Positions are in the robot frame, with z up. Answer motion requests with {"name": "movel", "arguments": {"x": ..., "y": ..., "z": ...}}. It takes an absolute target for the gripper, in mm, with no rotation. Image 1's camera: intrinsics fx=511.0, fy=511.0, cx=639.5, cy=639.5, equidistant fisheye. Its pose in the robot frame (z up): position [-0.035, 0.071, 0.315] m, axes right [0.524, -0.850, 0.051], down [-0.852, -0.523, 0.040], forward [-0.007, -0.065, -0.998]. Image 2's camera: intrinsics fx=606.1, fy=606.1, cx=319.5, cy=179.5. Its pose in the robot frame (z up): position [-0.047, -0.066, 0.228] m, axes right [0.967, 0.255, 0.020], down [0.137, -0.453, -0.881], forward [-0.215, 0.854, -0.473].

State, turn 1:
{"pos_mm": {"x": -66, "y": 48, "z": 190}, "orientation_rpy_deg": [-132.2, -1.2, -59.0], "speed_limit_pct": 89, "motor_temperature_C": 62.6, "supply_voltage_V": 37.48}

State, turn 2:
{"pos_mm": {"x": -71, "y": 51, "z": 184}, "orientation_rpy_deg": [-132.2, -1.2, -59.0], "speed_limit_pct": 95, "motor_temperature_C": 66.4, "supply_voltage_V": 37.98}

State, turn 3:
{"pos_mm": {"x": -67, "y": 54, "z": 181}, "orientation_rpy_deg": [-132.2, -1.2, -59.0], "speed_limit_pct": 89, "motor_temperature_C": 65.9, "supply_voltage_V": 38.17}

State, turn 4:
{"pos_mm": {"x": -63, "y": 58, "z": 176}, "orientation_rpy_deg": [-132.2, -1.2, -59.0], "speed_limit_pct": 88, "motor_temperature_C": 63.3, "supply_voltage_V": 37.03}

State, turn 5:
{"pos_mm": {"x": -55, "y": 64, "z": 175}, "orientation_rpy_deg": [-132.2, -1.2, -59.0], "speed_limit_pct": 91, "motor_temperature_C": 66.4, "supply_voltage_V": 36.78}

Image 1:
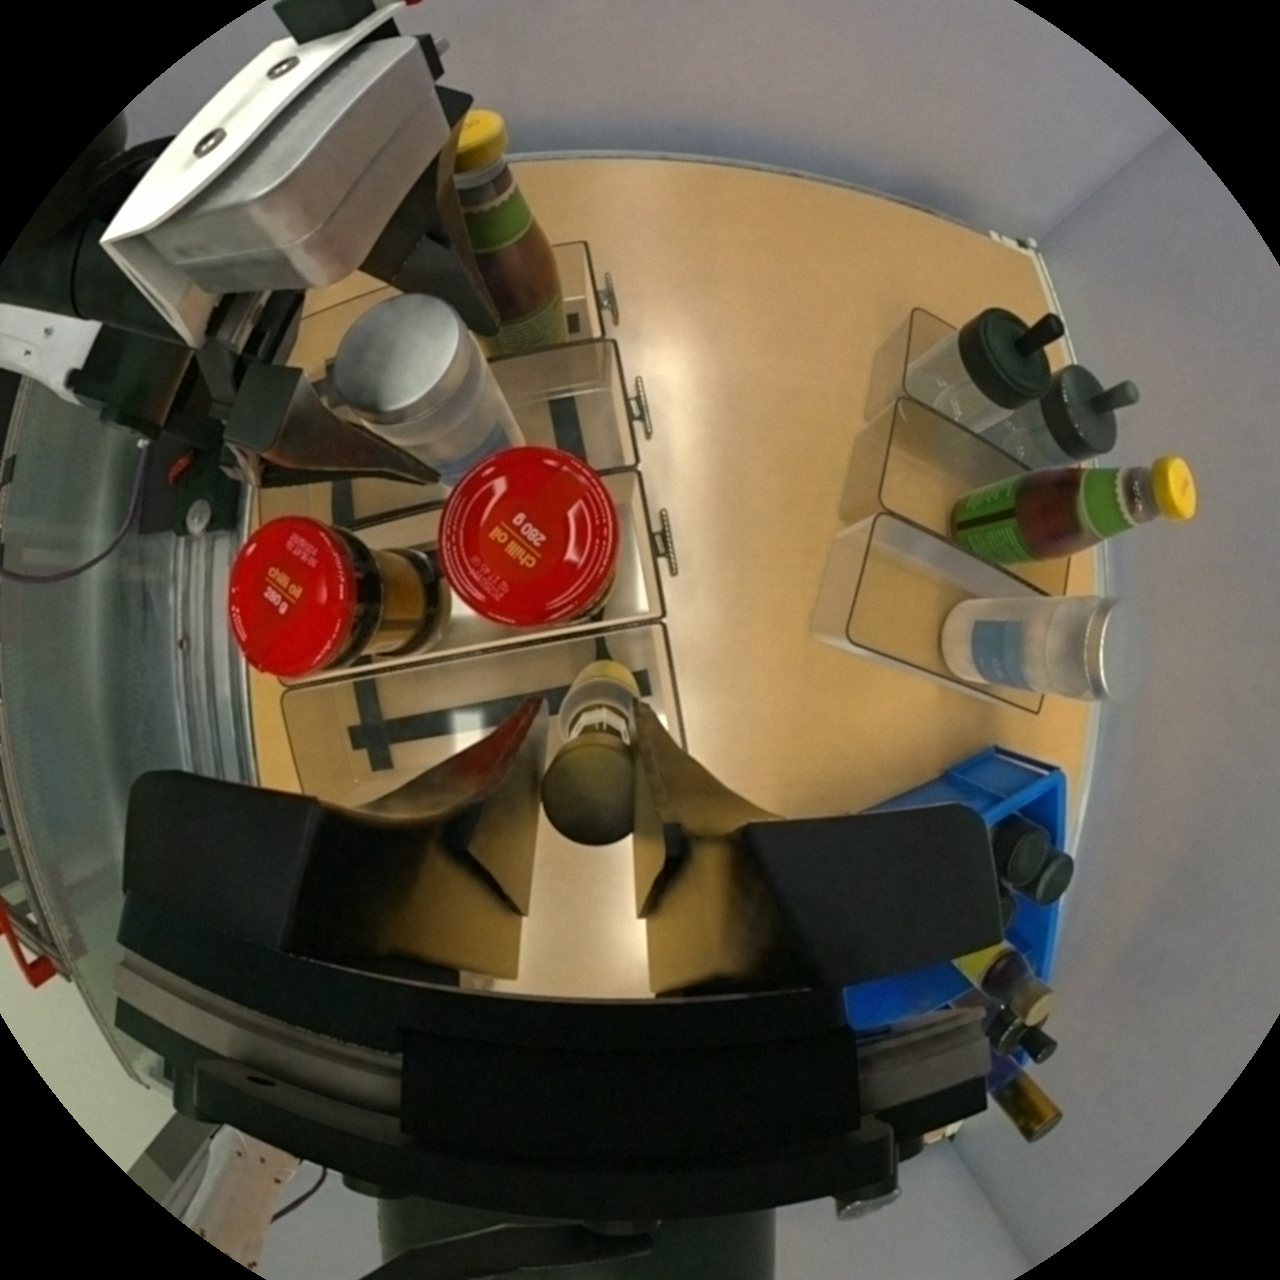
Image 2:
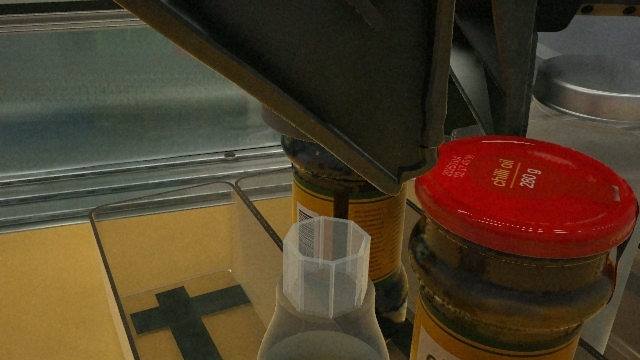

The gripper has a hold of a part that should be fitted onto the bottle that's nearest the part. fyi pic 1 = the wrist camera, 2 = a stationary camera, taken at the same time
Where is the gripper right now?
{"x": -55, "y": 64, "z": 175}
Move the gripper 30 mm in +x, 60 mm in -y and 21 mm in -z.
{"name": "movel", "arguments": {"x": -25, "y": 4, "z": 154}}
